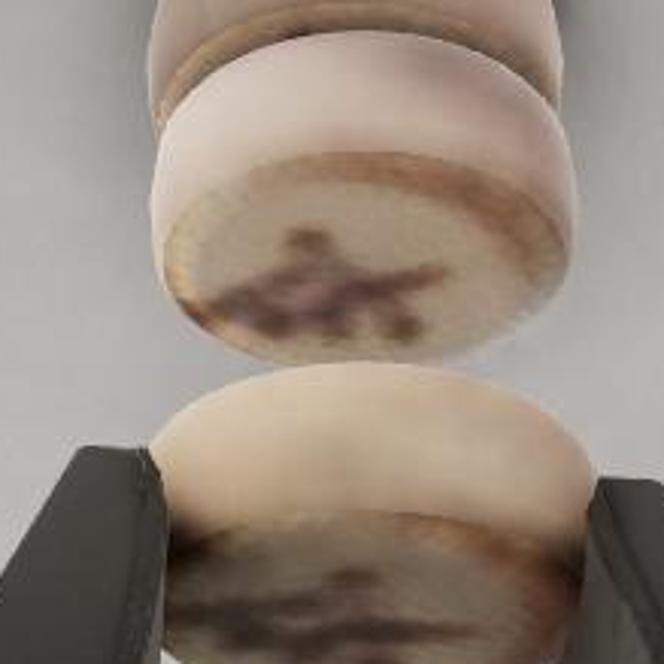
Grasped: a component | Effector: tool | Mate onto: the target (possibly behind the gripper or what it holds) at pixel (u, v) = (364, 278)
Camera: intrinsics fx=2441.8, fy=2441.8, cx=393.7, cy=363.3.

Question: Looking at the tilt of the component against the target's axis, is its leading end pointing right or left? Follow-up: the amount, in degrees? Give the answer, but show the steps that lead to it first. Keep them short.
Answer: Leading end at (368,467)
10 mm back along its center line: (366,626)
If it were straight, that would be at (369,626)
The difference has a component of 3.6 px left
At about 18.11 px/mm, that's 3.6 / 18.11 = 0.2 mm
Its rear end leans asin(0.2 / 10) = 1° that way, so its leading end points right
=> 1 degree right

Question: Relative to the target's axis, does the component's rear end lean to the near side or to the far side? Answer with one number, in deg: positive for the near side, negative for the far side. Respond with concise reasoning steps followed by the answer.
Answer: If it were straight, the component would be seen about 61° from end-on
It's seen about 61° from end-on
Its rear end leans 61 - 61 = 0°
=> 0

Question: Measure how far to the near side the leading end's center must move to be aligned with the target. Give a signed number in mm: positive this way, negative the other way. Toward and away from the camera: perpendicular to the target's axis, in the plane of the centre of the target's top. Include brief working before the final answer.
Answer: Leading end at (368,467), target at (364,278)
Gap along the axis ≈ 15.5 mm
Pushed straight on, it lands at (367,244)
Its miss has a component of 34.5 px to the near side
Scale that way ≈ 9.08 px/mm
Offset = 34.5 / 9.08 = 3.8 mm
=> -3.8

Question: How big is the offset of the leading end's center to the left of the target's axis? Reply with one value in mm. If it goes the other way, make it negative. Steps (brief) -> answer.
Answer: Leading end at (368,467), target at (364,278)
Gap along the axis ≈ 15.5 mm
Pushed straight on, it lands at (367,244)
Its miss has a component of 2.8 px right
Scale that way ≈ 16.3 px/mm
Offset = 2.8 / 16.3 = 0.2 mm
=> -0.2

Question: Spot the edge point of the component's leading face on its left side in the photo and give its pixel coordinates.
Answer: (141,465)

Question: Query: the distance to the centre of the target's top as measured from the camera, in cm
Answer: 15.1 cm
